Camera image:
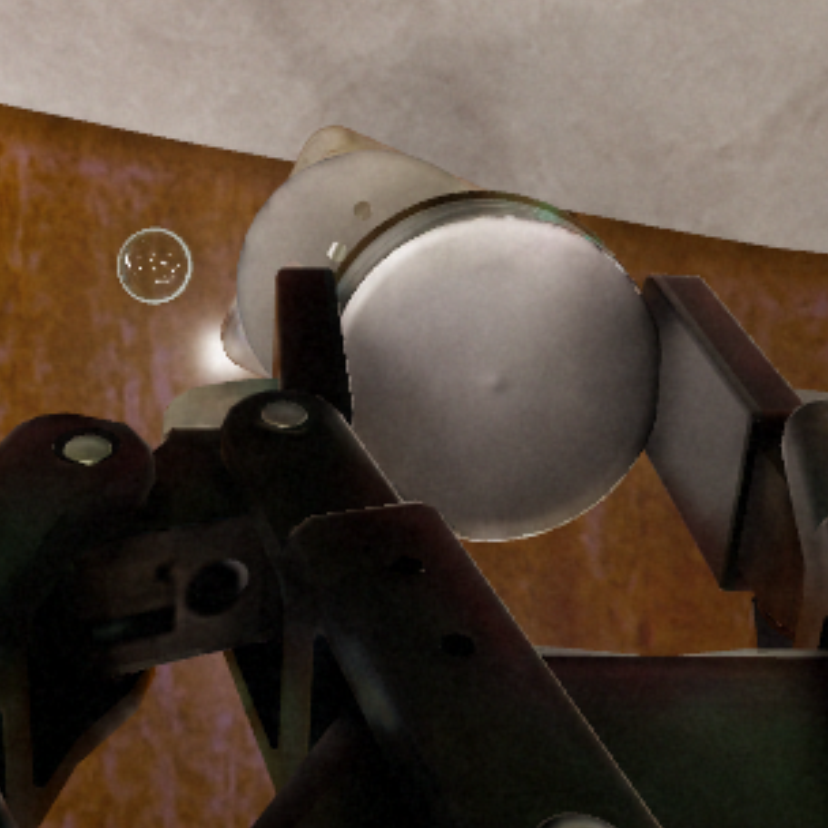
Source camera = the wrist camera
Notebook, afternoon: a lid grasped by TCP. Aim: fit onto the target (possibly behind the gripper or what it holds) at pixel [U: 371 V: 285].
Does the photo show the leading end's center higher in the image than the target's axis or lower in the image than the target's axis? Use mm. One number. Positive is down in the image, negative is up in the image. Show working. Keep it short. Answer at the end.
Leading end at (476, 353), target at (371, 285)
Gap along the axis ≈ 17.6 mm
Pushed straight on, it lands at (471, 347)
Its miss has a component of 60.9 px down in the image
Scale that way ≈ 6.88 px/mm
Offset = 60.9 / 6.88 = 8.9 mm
So: 8.9

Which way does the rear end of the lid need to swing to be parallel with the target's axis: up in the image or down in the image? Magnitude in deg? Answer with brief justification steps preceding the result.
Leading end at (476, 353)
10 mm back along its center line: (491, 376)
If it were straight, that would be at (479, 357)
The difference has a component of 18.6 px down in the image
At about 8.1 px/mm, that's 18.6 / 8.1 = 2.3 mm
Its rear end leans asin(2.3 / 10) = 13° that way, so its leading end points up in the image
So: up, 13°

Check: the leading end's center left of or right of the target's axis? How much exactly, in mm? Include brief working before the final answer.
Leading end at (476, 353), target at (371, 285)
Gap along the axis ≈ 17.6 mm
Pushed straight on, it lands at (471, 347)
Its miss has a component of 99.8 px right
Scale that way ≈ 6.91 px/mm
Offset = 99.8 / 6.91 = 14.4 mm
So: right, 14.4 mm
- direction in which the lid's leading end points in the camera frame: [-0.02, -0.17, 0.99]
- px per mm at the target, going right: 6.8
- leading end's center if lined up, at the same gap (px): (366, 286)
